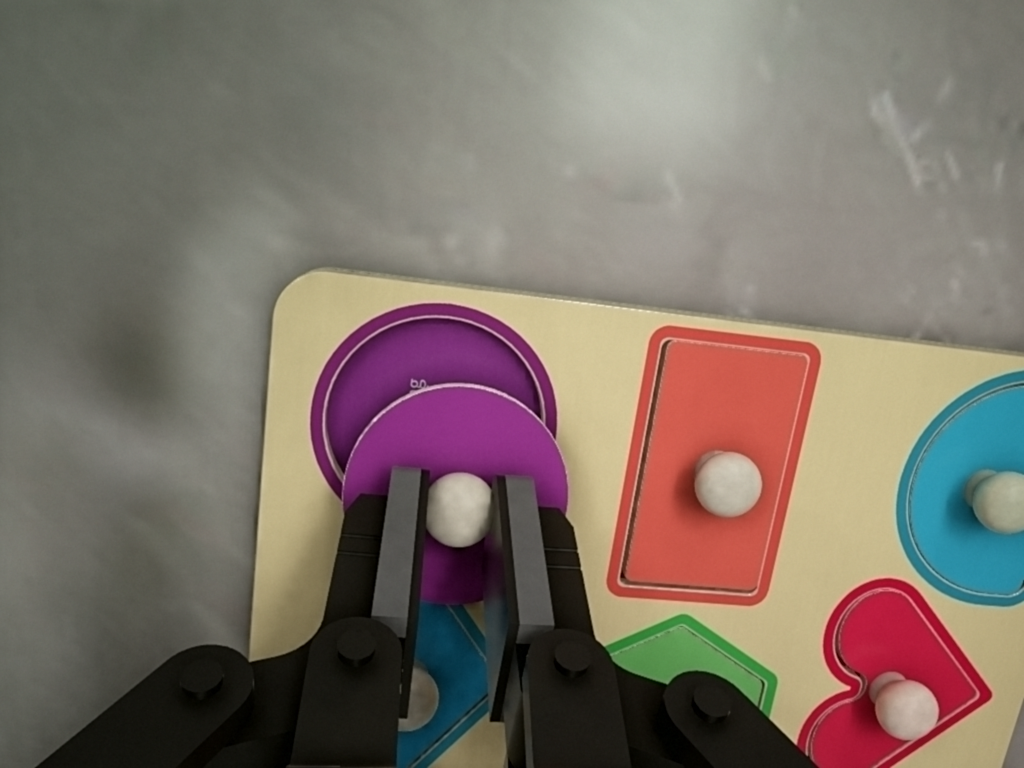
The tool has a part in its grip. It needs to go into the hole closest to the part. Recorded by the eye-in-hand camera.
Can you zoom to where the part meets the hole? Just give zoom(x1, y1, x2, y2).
zoom(120, 150, 690, 720)
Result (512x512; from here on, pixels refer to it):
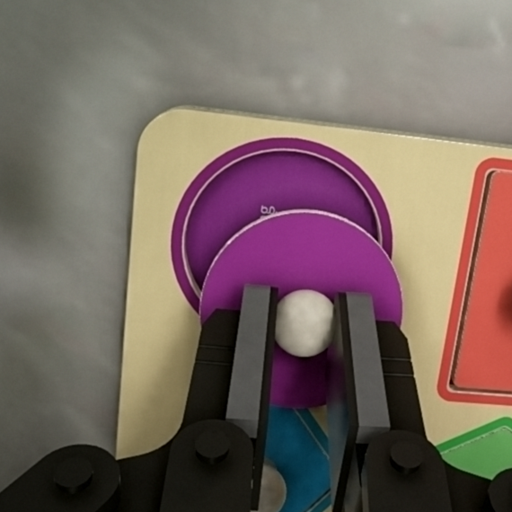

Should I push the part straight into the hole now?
Not yet. Swing the part's rear end 6° away from the viewer, pivoting on its leading end. Shift the part 3 mm to the left and 11 mm toward the viewer. Then push it straight in.

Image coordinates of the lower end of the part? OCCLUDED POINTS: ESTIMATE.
[302, 307]

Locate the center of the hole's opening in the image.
[283, 247]

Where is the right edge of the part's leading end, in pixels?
[400, 296]

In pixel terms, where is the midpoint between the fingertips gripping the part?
[302, 346]

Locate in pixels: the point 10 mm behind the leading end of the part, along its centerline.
[304, 321]

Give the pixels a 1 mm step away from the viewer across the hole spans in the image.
4.3

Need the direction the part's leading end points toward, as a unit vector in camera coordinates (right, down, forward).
[-0.12, -0.15, 0.98]

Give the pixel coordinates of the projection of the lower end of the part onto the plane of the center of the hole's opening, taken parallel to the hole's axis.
[300, 291]

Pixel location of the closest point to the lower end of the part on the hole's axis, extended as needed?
[284, 261]
